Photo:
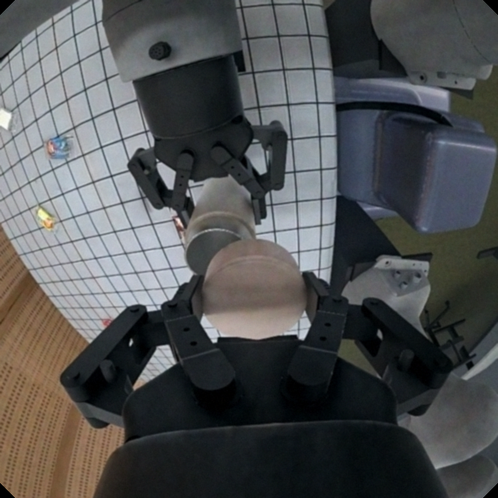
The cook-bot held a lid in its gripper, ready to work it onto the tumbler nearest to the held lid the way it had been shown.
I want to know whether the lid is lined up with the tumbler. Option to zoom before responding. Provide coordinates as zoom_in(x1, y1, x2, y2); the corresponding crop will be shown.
zoom_in(160, 140, 410, 390)
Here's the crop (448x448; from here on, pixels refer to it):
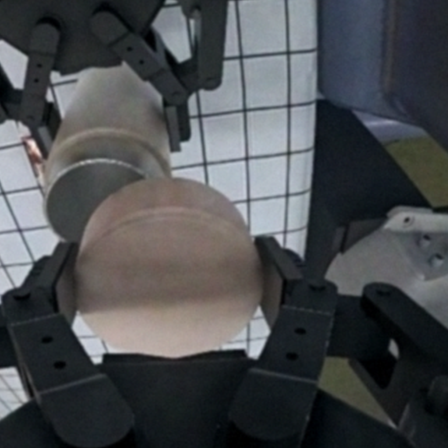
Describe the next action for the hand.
Swing the lid's back end 11° further from the camera, pivoting on its leading end. Shift the lid 0.0260 m to the left and 0.0077 m further from the camera. Then slide it straight on.
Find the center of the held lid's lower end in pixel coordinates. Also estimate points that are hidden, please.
(166, 254)
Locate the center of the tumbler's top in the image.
(104, 212)
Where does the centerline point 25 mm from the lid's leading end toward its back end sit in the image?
(168, 295)
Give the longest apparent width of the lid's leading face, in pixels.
167 px
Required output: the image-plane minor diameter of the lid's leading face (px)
141 px
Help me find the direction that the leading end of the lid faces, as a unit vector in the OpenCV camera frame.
[-0.01, -0.42, 0.91]
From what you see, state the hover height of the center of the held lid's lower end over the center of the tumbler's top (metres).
0.0331 m
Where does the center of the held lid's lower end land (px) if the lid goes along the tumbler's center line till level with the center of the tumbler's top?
(163, 201)
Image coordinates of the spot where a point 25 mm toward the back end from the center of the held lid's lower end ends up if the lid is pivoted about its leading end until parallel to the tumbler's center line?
(169, 306)
